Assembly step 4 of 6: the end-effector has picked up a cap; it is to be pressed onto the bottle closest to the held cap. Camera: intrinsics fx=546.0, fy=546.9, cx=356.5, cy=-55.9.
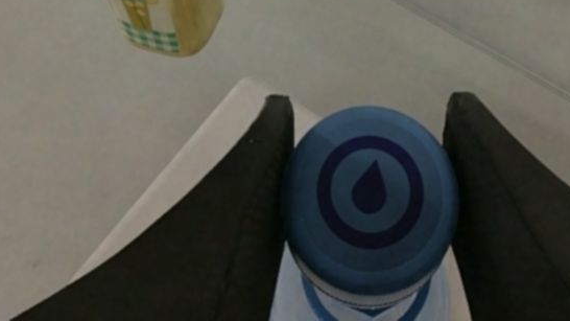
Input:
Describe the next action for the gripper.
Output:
Move the cap 2.8 mm right and 0.9 mm down in the image. Then slide it straight on.

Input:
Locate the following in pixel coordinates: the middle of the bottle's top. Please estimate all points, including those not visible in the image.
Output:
[369, 252]

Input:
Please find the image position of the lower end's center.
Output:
[367, 209]

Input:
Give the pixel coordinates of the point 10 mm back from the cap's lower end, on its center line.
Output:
[369, 194]

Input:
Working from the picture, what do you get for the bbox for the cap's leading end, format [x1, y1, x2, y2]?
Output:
[283, 127, 450, 308]

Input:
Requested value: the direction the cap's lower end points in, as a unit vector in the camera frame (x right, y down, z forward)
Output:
[-0.02, 0.63, 0.77]

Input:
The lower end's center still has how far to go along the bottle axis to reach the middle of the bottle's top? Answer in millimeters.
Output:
Unclear when looking along the axis: about 21 to 36 mm. A look from the side would settle it.

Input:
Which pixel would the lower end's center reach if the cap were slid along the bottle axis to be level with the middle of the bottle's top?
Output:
[357, 247]

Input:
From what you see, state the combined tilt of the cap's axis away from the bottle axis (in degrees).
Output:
2 degrees
